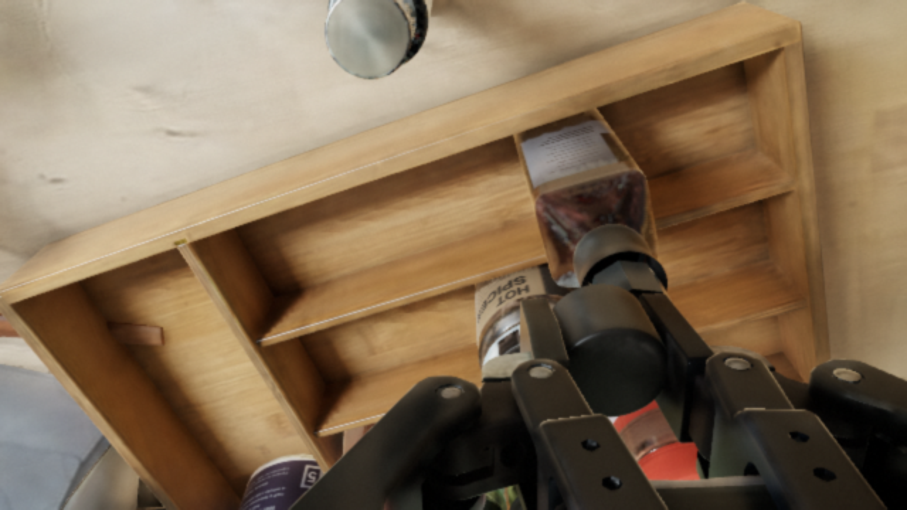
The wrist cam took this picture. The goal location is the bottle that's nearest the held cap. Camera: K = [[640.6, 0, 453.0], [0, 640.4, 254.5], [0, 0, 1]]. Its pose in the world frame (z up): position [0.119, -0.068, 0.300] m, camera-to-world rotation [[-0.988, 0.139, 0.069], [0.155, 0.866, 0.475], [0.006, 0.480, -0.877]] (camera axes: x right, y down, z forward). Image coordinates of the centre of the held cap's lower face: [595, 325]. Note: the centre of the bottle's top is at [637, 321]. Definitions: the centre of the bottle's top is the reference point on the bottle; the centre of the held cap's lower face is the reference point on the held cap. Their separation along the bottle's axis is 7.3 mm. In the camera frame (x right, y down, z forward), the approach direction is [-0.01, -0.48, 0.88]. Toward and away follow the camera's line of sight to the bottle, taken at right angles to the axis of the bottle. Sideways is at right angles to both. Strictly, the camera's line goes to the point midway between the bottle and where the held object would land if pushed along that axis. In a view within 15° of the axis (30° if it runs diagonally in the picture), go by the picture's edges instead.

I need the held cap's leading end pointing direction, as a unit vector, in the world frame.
[0.01, -0.01, -1.00]
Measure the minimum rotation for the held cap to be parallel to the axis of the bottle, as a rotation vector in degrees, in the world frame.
[1, 1, 0]
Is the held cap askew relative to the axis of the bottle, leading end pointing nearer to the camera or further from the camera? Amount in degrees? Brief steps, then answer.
If it were straight, the held cap would be seen about 37° from end-on
It's seen about 38° from end-on
Its rear end leans 38 - 37 = 1° further from the camera, so its leading end points nearer to the camera
Answer: 1° nearer
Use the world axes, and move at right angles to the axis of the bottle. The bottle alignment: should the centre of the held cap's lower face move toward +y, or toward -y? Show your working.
Move to the right ≈ 10.9 mm, along [-0.96, -0.27, 0.00]
Move further from the camera ≈ 9.0 mm, along [-0.27, 0.96, 0.00]
y: 10.9 × -0.27 + 9.0 × 0.96 = 5.7 mm
Answer: +y
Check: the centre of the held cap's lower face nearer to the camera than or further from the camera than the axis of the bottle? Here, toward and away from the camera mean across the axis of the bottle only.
nearer
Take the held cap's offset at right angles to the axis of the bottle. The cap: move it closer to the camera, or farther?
Farther
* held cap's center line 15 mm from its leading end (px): [608, 361]
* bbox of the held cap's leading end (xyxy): [546, 283, 644, 364]
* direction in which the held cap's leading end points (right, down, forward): [-0.02, -0.49, 0.87]
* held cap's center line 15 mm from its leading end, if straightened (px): [607, 361]
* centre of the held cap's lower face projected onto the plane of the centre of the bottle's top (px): [589, 310]
